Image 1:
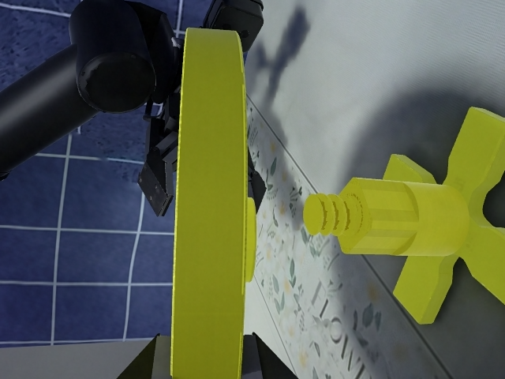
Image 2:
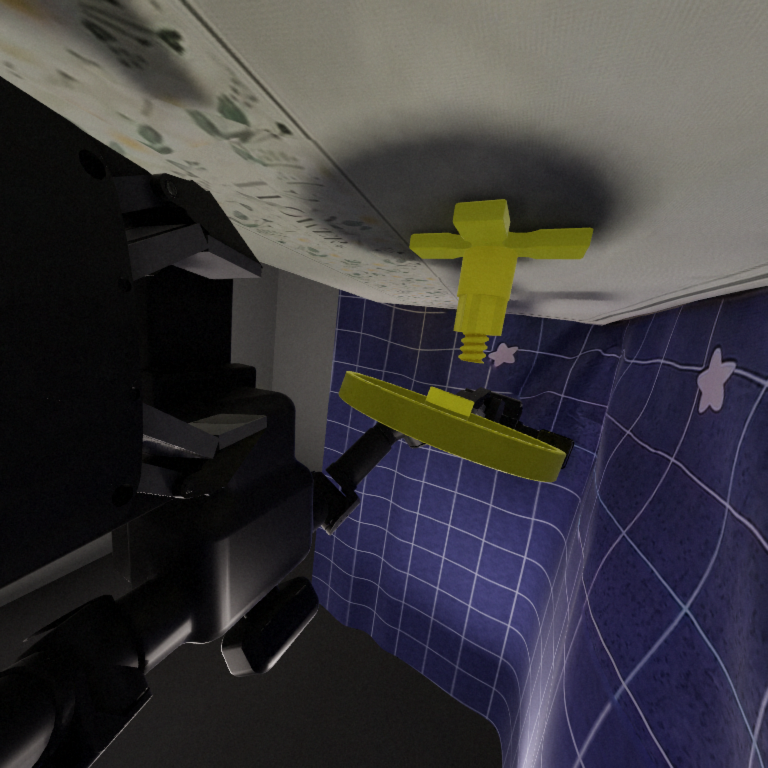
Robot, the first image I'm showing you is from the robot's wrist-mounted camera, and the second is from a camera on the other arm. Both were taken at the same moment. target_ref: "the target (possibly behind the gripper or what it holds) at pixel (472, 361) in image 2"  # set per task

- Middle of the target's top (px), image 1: (312, 214)
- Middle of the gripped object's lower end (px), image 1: (251, 239)
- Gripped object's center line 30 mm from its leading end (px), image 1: (189, 238)
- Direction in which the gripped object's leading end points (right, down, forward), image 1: [0.99, 0.03, 0.12]
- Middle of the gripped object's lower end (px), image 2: (452, 393)
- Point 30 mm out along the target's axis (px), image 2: (465, 395)
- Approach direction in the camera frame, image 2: [0.12, -0.98, -0.18]
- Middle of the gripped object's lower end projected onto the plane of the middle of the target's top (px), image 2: (458, 358)
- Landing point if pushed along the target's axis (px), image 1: (309, 241)
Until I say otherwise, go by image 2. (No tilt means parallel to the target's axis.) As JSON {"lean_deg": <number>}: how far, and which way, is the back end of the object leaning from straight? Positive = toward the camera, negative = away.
{"lean_deg": 11}
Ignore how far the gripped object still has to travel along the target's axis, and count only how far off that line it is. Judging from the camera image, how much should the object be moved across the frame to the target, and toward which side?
11.8 mm toward the right
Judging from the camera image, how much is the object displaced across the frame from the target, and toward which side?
11.8 mm toward the left
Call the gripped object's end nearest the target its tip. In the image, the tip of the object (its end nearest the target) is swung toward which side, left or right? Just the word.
right
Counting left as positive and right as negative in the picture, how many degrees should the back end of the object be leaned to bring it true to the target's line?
-10°
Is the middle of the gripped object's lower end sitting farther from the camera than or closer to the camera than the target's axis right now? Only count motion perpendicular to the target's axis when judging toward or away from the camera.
Farther
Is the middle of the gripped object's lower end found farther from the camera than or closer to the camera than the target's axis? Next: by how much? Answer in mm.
Farther, 7.5 mm
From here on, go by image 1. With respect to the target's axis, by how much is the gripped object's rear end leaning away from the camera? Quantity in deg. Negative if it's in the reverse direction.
15
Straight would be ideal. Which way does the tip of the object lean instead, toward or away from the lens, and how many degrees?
Toward the lens, 15°
